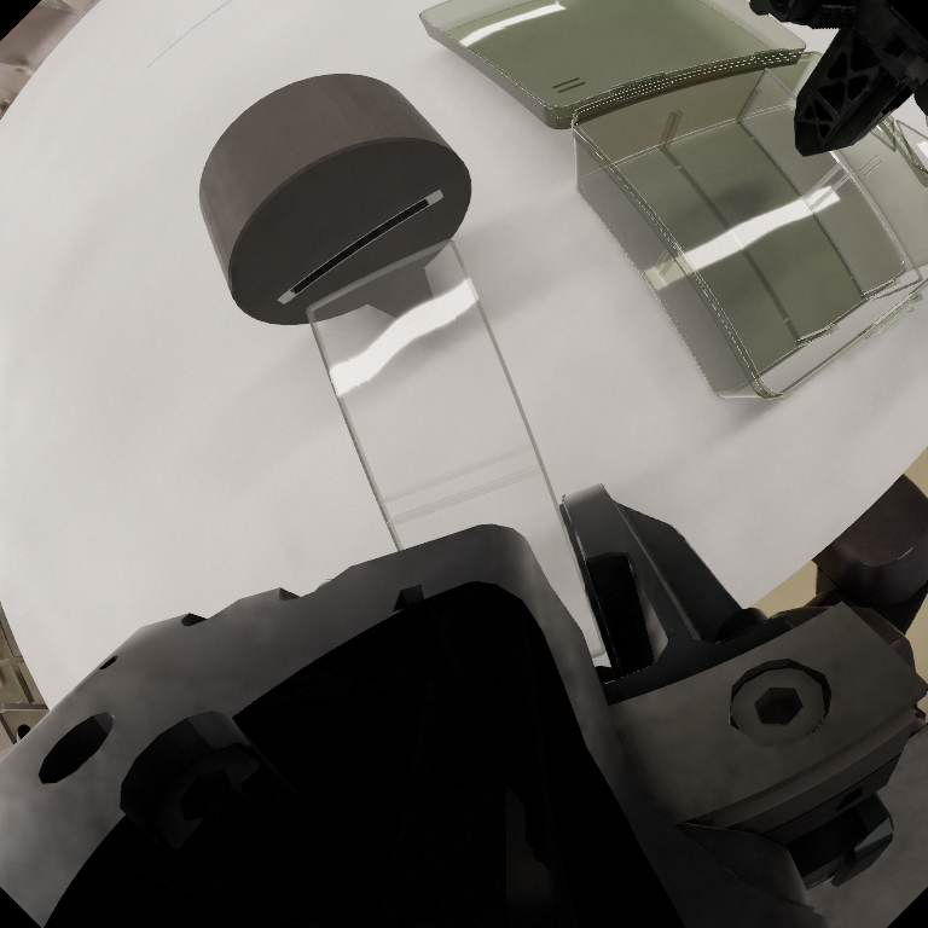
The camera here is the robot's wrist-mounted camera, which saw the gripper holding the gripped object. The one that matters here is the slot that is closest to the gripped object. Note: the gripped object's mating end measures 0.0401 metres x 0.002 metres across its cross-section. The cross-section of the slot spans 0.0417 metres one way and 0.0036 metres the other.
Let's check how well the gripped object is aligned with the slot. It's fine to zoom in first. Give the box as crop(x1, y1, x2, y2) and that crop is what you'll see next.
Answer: crop(120, 70, 640, 590)
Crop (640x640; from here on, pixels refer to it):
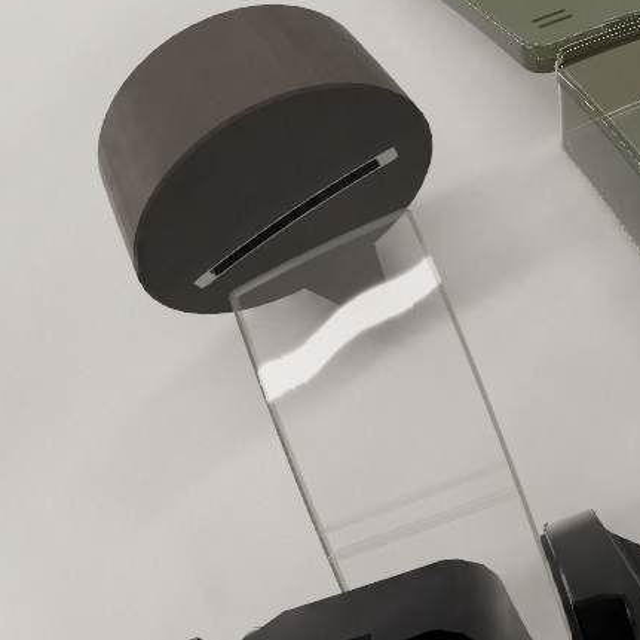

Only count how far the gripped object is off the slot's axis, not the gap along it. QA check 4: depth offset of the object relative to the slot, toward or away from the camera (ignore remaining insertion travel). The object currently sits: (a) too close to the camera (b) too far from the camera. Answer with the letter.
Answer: a

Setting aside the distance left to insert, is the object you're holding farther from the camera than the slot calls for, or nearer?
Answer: Nearer

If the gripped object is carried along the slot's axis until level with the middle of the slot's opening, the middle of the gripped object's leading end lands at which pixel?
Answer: x=292, y=211

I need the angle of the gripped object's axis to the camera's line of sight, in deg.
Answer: 67

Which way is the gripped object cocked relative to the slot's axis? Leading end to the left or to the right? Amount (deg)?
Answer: 9 degrees right

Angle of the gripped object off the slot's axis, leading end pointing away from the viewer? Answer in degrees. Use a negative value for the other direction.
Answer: -7

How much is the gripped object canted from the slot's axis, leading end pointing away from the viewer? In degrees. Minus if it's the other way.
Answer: -7

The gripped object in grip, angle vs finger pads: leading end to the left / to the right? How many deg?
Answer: 1 degree right

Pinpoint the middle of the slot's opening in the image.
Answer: x=292, y=216

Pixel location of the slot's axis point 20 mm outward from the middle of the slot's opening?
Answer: x=335, y=288

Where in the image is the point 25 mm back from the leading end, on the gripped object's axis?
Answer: x=359, y=364

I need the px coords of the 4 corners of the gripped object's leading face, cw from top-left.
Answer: x=229, y=292, x=407, y=206, x=408, y=210, x=233, y=293

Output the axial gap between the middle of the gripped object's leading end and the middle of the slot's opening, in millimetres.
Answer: 11

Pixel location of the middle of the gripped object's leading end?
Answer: x=315, y=249
